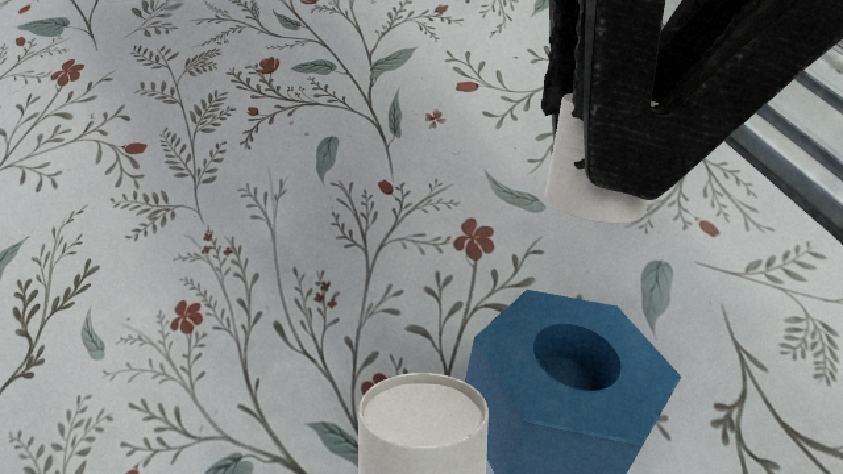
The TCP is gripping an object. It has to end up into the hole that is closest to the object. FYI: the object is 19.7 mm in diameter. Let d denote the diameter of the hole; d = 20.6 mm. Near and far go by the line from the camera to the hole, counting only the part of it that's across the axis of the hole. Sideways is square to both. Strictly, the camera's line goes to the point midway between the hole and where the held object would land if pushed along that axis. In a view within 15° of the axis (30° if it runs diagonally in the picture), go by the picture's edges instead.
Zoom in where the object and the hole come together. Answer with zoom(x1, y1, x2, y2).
zoom(350, 100, 720, 470)
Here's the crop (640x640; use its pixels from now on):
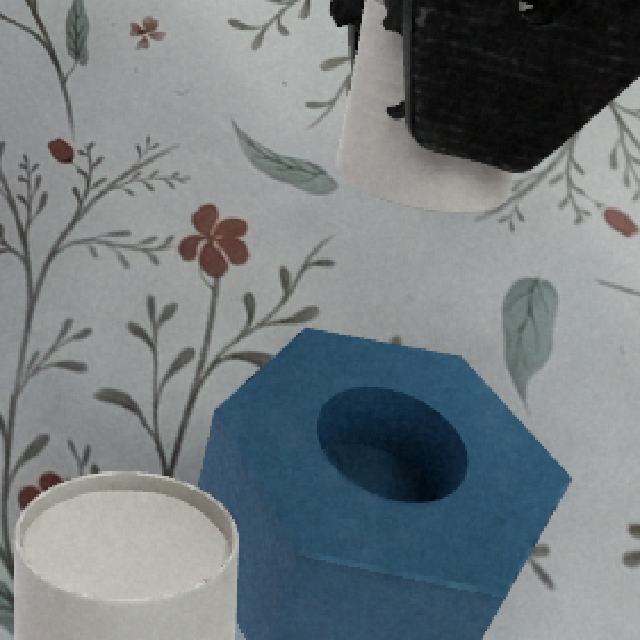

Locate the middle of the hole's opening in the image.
[391, 441]

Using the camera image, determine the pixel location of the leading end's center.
[420, 179]

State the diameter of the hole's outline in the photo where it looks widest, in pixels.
159 px

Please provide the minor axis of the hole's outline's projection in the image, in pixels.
104 px

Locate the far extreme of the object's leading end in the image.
[432, 155]

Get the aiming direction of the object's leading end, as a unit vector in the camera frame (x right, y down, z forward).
[-0.07, 0.90, 0.43]

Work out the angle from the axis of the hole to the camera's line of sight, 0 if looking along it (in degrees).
46°

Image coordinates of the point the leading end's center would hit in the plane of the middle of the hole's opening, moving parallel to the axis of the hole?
[345, 406]

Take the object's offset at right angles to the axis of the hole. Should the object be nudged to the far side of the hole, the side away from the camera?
No

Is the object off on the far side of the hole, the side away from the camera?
Yes

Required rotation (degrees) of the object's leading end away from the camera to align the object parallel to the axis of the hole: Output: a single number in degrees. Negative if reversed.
9

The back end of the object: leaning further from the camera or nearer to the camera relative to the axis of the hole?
further
